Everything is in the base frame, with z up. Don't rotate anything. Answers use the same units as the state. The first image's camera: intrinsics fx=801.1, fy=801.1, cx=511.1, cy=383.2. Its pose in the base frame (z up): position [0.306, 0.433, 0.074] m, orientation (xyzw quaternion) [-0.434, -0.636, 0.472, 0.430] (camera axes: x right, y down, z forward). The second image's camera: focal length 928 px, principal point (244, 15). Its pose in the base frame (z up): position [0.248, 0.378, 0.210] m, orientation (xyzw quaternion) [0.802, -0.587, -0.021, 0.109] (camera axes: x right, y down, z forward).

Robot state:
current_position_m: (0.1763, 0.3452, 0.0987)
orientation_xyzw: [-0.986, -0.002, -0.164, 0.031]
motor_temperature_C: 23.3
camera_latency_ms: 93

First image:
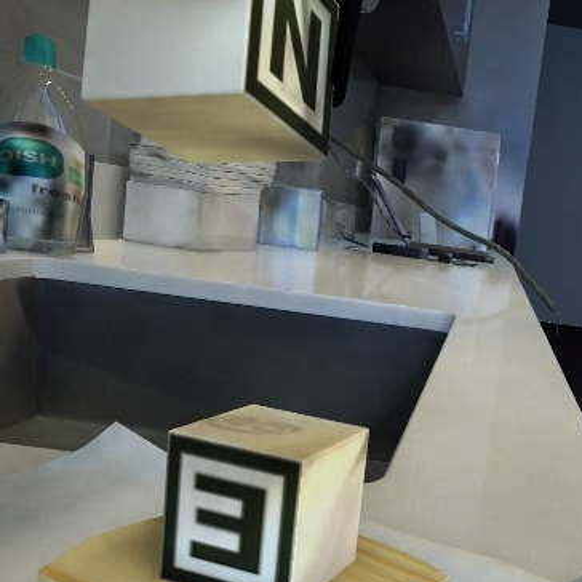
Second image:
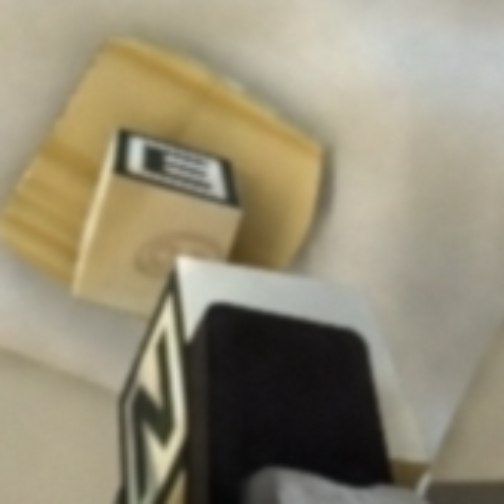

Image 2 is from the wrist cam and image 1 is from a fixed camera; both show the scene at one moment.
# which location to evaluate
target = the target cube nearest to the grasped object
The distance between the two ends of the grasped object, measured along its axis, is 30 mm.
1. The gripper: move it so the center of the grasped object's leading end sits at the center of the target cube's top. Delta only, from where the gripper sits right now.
(-0.0153, 0.0080, -0.0552)
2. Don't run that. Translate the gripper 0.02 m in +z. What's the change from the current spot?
(0.0000, 0.0000, 0.0200)
